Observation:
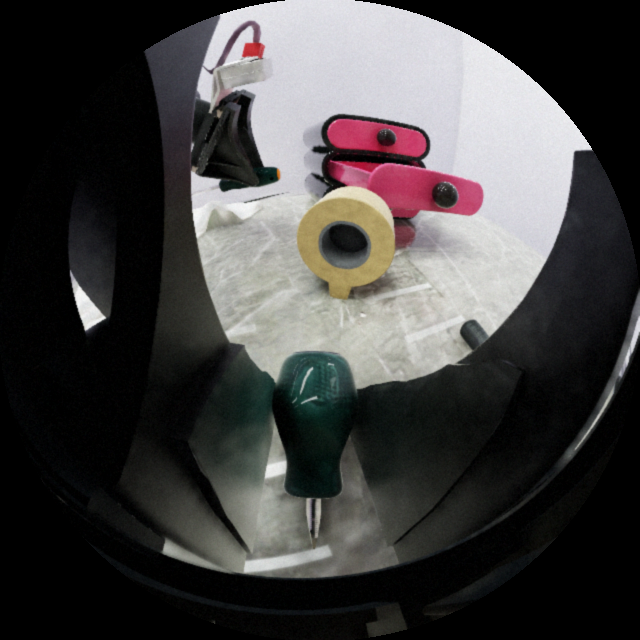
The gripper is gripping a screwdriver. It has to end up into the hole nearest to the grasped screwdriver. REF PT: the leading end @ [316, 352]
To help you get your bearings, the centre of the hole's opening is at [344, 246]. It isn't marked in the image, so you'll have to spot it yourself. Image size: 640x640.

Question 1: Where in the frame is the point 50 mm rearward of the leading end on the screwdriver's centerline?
[314, 467]

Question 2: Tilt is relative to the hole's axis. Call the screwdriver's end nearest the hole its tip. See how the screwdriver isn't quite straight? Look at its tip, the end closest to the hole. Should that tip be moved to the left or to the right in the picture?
Right

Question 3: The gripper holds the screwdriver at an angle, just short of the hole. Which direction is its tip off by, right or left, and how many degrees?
Left, 19 degrees

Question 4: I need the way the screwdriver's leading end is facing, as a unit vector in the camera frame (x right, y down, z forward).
[0.02, -0.96, 0.29]

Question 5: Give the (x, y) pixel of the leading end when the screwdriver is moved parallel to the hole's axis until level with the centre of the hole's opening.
[352, 247]

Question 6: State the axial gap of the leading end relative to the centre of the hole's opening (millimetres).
102 mm

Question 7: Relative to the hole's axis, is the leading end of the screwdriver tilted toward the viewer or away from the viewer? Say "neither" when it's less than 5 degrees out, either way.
toward

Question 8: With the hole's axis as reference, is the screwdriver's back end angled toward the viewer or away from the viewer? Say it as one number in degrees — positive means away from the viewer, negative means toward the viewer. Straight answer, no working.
25
